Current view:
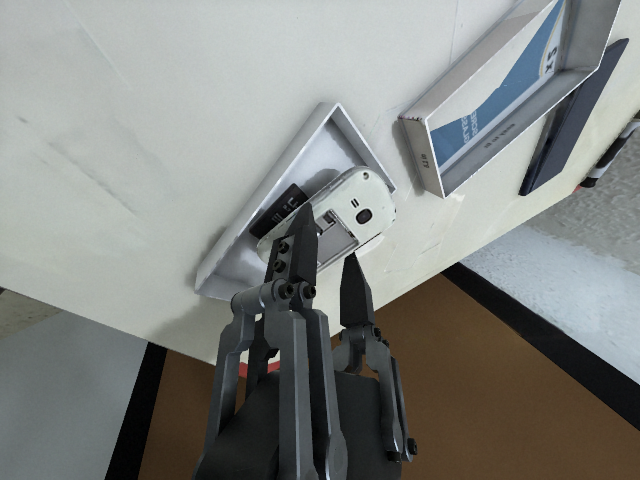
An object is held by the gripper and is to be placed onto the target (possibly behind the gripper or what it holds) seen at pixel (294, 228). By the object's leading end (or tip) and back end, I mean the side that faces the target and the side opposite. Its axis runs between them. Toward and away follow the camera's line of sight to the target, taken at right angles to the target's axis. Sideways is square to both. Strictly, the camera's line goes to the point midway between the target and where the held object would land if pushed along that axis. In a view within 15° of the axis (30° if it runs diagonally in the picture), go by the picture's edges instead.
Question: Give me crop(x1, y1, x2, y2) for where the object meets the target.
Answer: crop(210, 110, 460, 360)
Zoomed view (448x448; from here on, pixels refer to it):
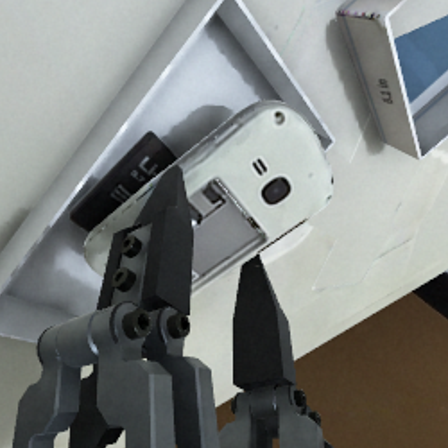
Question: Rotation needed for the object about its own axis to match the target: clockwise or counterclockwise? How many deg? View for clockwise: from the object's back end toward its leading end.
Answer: 1° counterclockwise
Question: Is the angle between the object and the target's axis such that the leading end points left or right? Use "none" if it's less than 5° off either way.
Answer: right
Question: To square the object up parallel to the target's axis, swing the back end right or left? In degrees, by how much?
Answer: 8° right
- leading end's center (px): (207, 209)
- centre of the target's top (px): (150, 211)
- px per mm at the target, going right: 2.1
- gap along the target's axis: 18 mm
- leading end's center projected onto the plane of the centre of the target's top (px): (192, 190)
